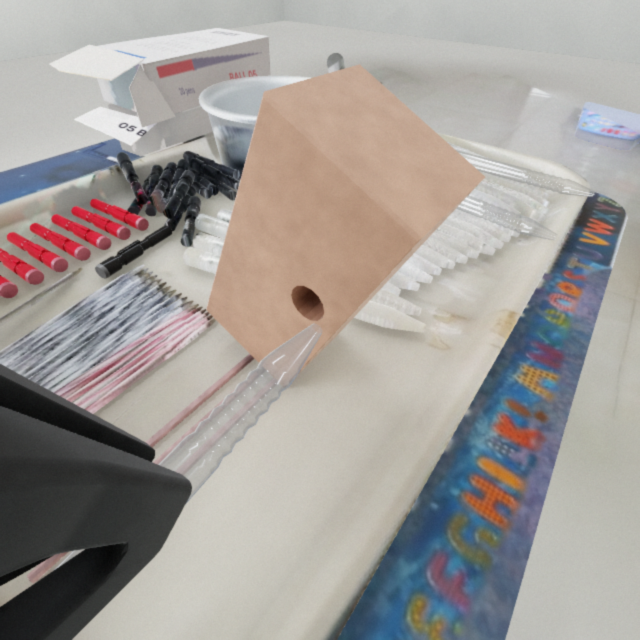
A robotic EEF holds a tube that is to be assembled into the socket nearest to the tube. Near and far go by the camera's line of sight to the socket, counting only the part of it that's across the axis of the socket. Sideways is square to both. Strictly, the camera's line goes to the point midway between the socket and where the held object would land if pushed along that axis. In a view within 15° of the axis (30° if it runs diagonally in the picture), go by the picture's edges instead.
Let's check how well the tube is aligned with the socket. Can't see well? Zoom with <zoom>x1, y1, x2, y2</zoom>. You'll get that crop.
<zoom>250, 240, 410, 400</zoom>
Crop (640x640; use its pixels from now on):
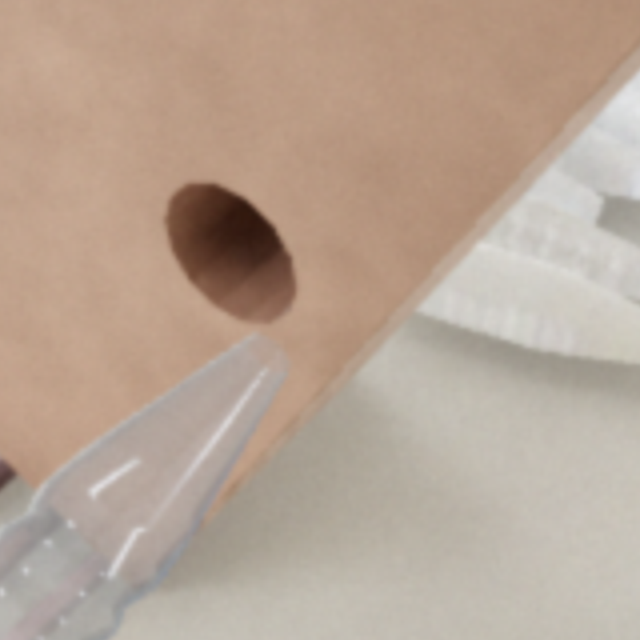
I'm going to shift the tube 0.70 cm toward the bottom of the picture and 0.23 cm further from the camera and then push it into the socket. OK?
Not yet. That move goes the wrong way. Swing the tube's tail end 4° toward the top of the picture and 4° nearer to the camera, pivoting on its leading end. Shift the tube 0.70 cm toward the top of the picture and 0.23 cm further from the camera. Then push it straight in.
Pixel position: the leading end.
(268, 353)
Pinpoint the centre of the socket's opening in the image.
(229, 254)
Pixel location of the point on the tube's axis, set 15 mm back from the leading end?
(128, 503)
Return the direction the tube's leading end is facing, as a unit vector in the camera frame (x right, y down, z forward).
[0.58, -0.62, 0.53]
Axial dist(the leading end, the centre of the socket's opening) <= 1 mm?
no
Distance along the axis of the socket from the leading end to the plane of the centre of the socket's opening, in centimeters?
0.48 cm
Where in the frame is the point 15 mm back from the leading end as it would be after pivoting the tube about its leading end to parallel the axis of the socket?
(124, 488)
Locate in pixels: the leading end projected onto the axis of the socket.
(186, 290)
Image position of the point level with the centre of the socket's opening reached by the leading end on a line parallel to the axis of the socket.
(310, 315)
